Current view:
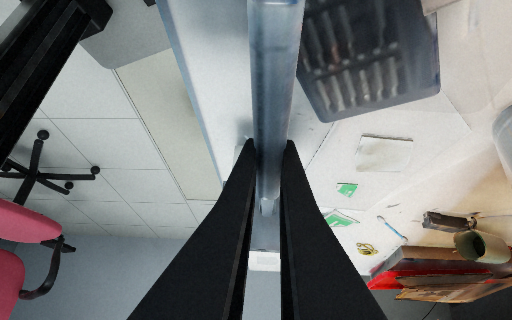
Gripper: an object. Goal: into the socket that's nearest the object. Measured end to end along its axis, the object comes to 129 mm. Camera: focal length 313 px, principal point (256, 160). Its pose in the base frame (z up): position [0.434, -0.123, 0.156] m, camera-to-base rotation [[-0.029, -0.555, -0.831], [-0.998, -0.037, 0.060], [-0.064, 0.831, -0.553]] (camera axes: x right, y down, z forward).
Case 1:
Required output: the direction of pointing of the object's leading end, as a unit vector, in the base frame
[-1.00, 0.02, -0.10]
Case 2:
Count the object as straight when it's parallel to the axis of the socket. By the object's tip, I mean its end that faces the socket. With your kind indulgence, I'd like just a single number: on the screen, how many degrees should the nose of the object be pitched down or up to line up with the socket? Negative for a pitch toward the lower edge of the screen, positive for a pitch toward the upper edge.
+10°
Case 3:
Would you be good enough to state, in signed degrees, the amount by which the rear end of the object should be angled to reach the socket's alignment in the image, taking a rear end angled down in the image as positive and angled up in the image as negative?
+10°
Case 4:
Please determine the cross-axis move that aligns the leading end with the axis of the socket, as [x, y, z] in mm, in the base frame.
[1.6, 0.0, -5.8]
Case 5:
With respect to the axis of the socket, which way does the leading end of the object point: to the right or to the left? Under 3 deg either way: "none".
none
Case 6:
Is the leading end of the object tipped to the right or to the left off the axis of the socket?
left
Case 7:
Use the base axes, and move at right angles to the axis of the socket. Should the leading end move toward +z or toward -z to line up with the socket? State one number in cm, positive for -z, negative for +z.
0.6
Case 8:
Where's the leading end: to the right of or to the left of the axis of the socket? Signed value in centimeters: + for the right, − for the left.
0.0
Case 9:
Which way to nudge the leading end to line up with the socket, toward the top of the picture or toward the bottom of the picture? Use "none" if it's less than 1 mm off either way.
up
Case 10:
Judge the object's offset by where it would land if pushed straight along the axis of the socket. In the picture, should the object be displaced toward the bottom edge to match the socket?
No
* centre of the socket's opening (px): (267, 205)
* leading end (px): (267, 212)
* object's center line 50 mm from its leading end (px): (268, 172)
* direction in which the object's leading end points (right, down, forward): [0.02, 0.47, 0.88]
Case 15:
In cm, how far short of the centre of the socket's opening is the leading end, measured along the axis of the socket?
Can't tell exactly when looking along the axis: about 0.3 to 2.2 cm. A side view would help.
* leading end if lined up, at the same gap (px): (267, 201)
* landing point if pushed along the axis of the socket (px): (267, 216)
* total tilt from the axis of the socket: 10 deg
